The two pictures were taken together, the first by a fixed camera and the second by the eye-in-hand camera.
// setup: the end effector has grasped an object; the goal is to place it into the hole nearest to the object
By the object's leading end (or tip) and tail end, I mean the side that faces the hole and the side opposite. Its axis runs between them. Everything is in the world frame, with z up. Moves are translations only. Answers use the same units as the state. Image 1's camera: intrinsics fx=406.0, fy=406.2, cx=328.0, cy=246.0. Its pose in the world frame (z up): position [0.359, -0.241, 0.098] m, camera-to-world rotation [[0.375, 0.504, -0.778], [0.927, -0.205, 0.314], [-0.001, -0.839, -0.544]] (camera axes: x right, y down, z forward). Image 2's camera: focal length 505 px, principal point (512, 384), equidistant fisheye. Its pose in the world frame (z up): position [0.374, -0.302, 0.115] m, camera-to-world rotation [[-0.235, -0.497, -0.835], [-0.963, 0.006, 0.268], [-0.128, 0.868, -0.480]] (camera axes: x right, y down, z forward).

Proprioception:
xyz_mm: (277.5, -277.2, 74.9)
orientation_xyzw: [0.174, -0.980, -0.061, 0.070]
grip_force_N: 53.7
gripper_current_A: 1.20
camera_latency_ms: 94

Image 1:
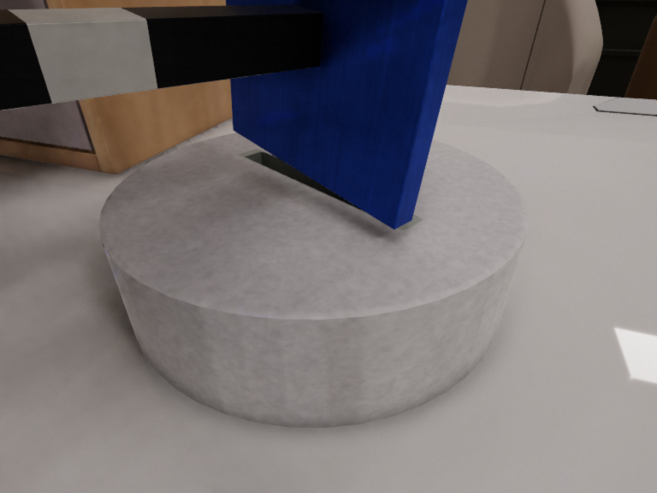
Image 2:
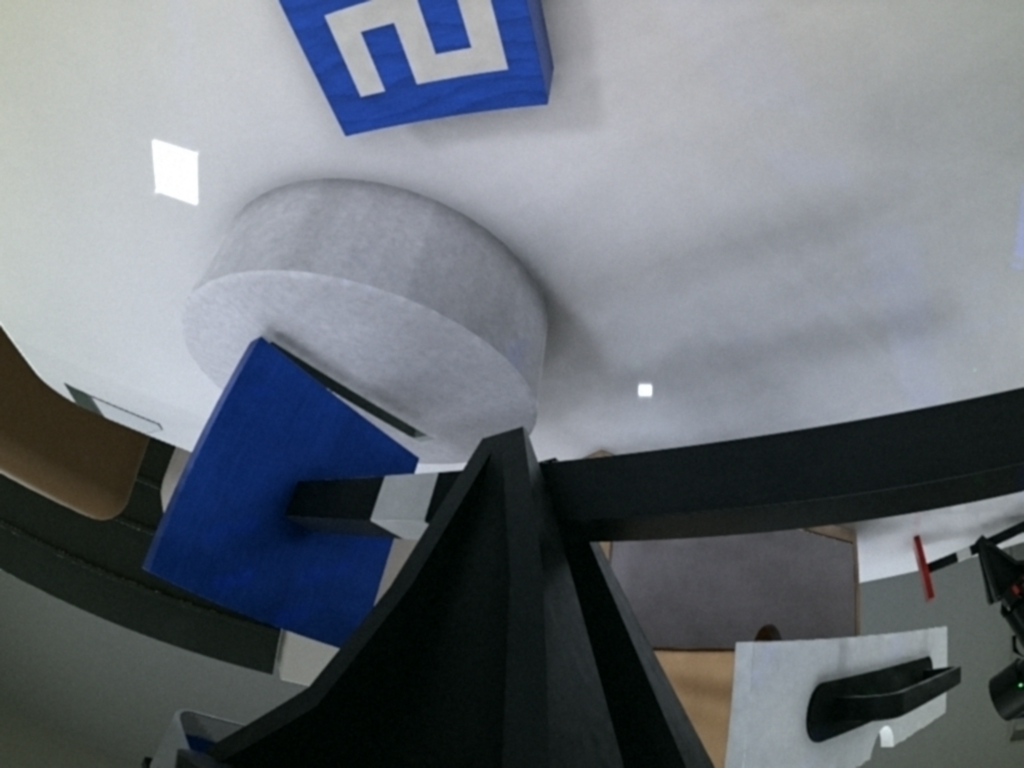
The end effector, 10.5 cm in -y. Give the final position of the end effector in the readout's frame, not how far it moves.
(277.5, -382.2, 74.9)
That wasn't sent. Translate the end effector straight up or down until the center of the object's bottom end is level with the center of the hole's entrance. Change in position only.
(0.0, 0.0, -10.2)
